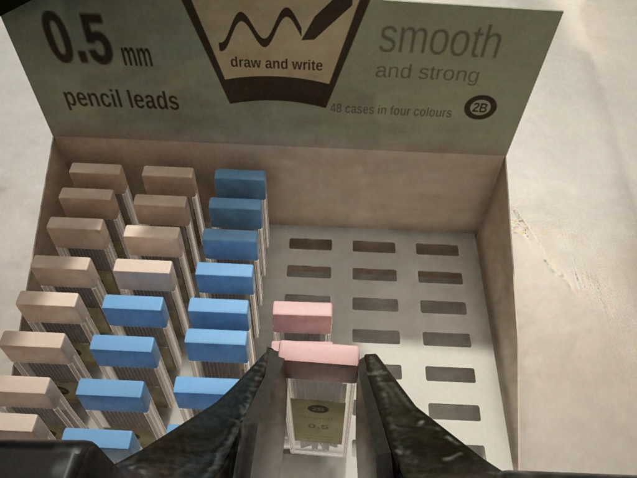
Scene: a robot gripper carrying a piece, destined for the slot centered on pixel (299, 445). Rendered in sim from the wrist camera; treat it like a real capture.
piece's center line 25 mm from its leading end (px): (319, 422)
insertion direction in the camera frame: [-0.03, 0.63, 0.78]
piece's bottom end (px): (318, 447)
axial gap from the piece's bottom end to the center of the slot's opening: 0.30 cm
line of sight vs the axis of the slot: 21°
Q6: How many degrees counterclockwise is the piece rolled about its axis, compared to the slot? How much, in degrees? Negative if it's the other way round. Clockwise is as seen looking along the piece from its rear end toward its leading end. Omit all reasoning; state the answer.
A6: -3
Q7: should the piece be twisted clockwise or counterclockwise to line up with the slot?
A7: counterclockwise
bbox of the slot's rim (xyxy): [271, 436, 326, 455]
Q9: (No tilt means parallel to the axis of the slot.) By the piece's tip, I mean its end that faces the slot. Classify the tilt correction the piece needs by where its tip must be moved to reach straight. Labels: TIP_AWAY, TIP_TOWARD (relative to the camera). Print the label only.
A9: TIP_TOWARD
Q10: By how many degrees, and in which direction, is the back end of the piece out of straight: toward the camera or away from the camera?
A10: 4°, toward the camera
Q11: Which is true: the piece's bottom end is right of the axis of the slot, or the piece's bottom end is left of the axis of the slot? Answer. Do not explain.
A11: right
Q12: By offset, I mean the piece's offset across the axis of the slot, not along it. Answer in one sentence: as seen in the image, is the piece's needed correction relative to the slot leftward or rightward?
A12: Its needed correction is leftward.
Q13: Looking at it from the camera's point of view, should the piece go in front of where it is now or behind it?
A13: behind
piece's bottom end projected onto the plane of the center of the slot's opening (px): (318, 451)
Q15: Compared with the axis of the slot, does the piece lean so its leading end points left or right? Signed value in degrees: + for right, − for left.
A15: 1
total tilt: 5°
